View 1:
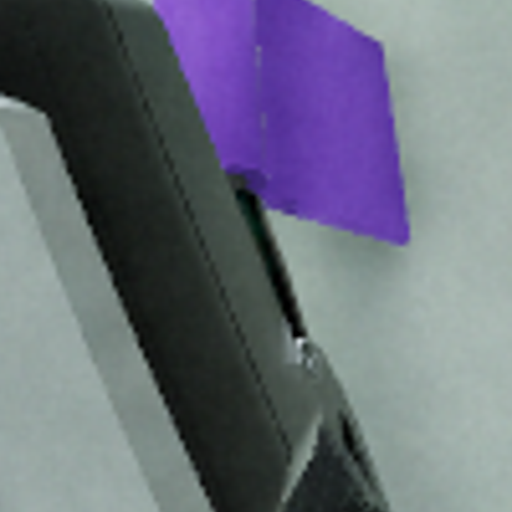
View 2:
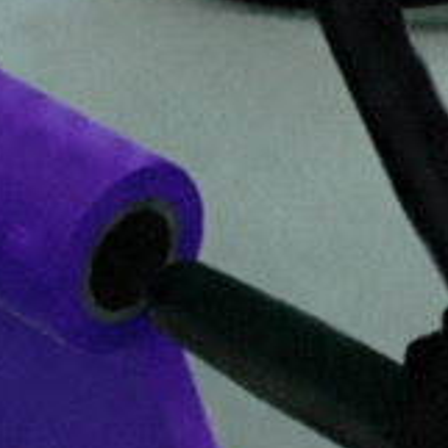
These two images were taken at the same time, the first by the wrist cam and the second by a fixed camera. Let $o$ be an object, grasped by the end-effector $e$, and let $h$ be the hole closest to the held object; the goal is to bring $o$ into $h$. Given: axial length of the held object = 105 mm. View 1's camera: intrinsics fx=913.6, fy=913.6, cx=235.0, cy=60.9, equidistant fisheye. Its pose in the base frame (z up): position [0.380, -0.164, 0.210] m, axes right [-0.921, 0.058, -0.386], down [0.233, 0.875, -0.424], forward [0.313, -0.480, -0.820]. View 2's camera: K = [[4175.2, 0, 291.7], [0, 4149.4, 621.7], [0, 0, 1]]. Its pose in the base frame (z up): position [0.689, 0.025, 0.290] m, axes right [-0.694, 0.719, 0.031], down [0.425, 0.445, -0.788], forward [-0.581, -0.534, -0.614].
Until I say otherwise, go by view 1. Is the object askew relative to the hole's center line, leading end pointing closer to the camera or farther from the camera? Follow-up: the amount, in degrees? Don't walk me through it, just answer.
closer, 5°
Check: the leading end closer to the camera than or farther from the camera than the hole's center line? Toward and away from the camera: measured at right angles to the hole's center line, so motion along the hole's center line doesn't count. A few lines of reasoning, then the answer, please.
View 1: leading end at [236, 192], hole at [212, 185]
View 2: leading end at [157, 283], hole at [130, 260]
Let g be the gap along the axis, d the offset away from view 1's camera, and s the offset to the right in view 1
s ≈ 4.3 mm
In view 1 it looks 1.5 mm out along the axis: 0.93 g + 0.36 d = 1.5
In view 2 it looks 0.7 mm across the axis (down is positive): 0.94 d - 0.35 s = 0.7
Solving: g = 0.7 mm, d = 2.3 mm
=> farther
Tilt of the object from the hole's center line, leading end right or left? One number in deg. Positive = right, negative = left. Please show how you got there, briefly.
Leading end at [236, 192]
10 mm back along its center line: [251, 241]
If it were straight, that would be at [239, 242]
The difference has a component of 12.0 px right
At about 5.37 px/mm, that's 12.0 / 5.37 = 2.2 mm
Its tail end leans asin(2.2 / 10) = 13° that way, so its leading end points left
=> -13
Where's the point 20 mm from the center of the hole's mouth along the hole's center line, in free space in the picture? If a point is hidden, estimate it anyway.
[218, 288]
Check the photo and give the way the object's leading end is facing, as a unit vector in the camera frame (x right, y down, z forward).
[-0.28, -0.88, 0.39]
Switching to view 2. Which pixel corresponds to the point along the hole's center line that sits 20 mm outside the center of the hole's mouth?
[273, 341]
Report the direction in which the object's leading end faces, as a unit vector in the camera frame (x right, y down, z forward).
[-0.82, -0.48, 0.32]
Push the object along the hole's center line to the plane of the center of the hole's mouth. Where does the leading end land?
[152, 280]
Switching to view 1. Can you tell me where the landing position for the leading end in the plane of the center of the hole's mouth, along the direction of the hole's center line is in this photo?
[235, 188]
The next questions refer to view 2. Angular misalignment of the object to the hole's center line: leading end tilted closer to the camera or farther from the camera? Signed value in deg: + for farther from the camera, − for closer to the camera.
-14
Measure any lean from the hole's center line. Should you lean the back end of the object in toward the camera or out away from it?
toward
